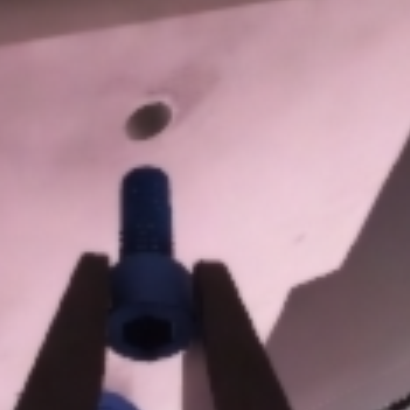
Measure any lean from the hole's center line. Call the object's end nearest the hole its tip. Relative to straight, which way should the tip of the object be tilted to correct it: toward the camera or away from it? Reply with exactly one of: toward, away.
toward
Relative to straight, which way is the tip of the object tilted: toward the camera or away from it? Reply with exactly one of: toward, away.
away
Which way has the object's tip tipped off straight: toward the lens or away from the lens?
Away from the lens, by 18°.
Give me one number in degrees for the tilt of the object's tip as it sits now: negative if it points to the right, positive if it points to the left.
-19°
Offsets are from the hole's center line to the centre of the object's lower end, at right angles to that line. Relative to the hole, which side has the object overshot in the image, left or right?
Left
